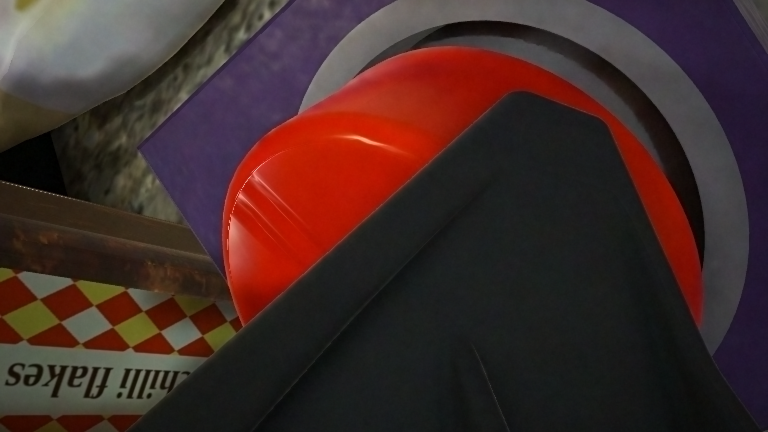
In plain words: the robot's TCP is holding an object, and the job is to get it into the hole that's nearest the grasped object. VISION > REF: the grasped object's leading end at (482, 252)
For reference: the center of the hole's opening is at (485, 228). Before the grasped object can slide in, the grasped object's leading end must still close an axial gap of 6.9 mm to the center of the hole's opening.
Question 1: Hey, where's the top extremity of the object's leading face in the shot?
(473, 45)
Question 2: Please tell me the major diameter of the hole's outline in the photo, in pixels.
414 px
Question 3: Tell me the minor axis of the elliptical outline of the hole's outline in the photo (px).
361 px
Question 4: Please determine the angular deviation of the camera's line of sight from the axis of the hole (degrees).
29.2°
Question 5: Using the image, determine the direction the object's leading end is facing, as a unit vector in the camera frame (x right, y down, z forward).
[0.57, -0.46, 0.68]
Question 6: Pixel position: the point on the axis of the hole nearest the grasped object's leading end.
(467, 245)
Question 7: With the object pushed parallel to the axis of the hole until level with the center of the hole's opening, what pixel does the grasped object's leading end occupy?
(500, 235)
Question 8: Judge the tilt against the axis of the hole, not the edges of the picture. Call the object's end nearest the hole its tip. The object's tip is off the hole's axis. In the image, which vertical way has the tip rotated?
Up
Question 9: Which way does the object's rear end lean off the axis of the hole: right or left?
left
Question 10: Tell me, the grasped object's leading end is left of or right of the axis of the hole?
right
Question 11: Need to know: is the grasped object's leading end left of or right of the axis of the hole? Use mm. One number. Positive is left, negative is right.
-2
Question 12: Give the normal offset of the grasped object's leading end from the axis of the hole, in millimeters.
2 mm
